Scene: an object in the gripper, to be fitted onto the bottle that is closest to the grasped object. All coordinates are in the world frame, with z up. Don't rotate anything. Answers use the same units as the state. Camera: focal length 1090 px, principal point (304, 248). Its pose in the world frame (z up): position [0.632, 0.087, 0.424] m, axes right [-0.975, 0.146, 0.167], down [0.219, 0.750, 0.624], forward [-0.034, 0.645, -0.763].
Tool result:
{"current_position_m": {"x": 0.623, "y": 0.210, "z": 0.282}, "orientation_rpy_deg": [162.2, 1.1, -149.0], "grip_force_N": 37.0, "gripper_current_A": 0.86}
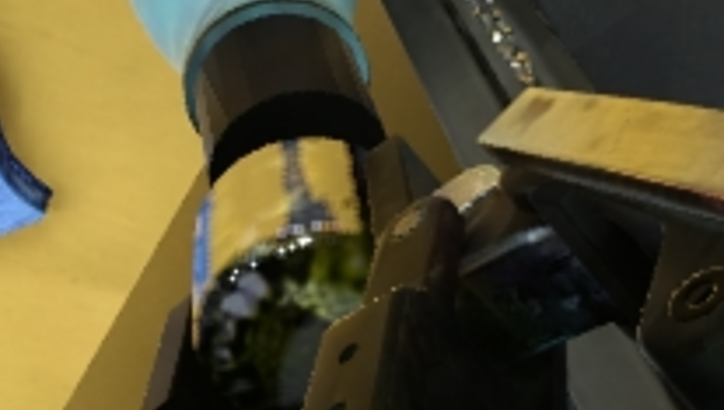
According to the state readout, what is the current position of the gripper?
{"x": 0.623, "y": 0.210, "z": 0.282}
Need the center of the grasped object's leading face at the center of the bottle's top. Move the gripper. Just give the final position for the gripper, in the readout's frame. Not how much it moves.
{"x": 0.621, "y": 0.206, "z": 0.268}
